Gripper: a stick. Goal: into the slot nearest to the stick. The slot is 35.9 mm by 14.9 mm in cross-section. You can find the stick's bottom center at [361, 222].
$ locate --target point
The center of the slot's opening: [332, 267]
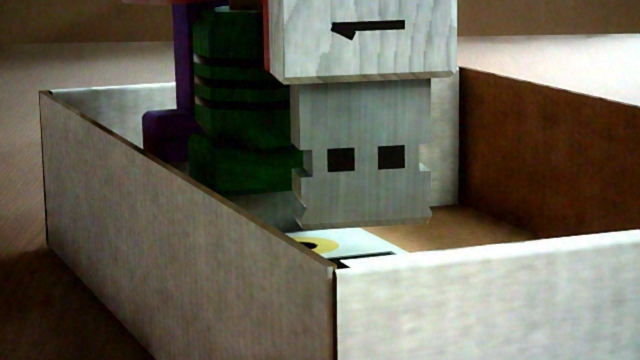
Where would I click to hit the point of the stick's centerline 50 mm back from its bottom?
[359, 29]
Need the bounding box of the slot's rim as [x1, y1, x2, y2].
[250, 253, 415, 283]
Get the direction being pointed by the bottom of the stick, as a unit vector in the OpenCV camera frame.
[0.02, 0.98, 0.19]
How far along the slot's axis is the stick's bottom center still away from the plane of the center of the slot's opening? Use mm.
12 mm
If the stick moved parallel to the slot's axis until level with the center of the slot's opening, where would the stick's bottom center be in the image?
[362, 269]
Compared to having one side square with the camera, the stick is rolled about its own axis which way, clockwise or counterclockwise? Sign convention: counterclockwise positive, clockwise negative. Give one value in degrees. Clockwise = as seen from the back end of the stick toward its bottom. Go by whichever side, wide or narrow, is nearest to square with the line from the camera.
12
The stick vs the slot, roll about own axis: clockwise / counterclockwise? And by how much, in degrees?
Clockwise, 10°
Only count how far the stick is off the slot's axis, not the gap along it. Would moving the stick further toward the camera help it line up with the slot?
No
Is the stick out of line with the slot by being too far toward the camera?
Yes
